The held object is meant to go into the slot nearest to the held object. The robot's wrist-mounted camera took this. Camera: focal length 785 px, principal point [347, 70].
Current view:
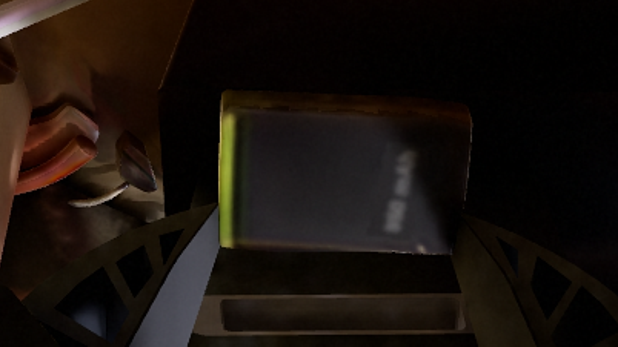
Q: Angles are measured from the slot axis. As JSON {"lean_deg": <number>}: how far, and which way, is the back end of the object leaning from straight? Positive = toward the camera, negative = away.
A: {"lean_deg": -8}
